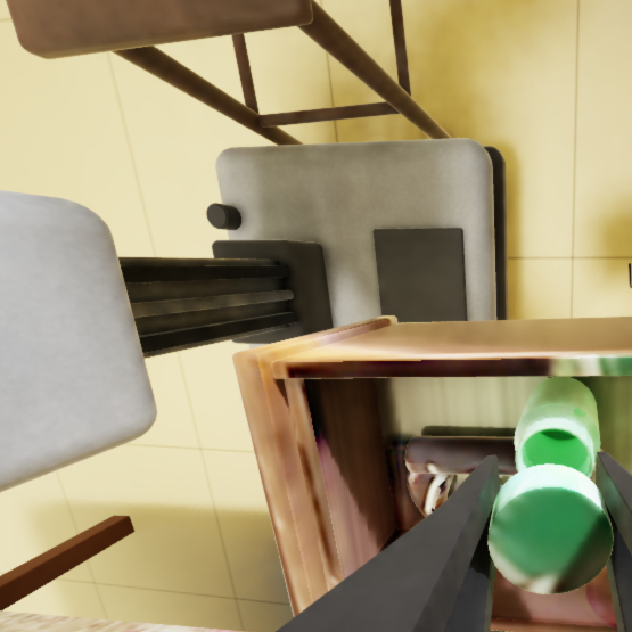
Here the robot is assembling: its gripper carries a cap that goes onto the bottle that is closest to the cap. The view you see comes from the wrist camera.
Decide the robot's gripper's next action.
Swing the cap's rear end 6.6 degrees left, pivoting on its leading end. Move the cap 1 mm left and 3 mm towards the camera. Then slide it straight on.
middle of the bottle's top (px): [554, 462]
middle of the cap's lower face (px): [549, 514]
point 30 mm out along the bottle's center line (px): [545, 525]
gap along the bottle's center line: 21 mm
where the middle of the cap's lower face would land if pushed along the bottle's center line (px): [554, 471]
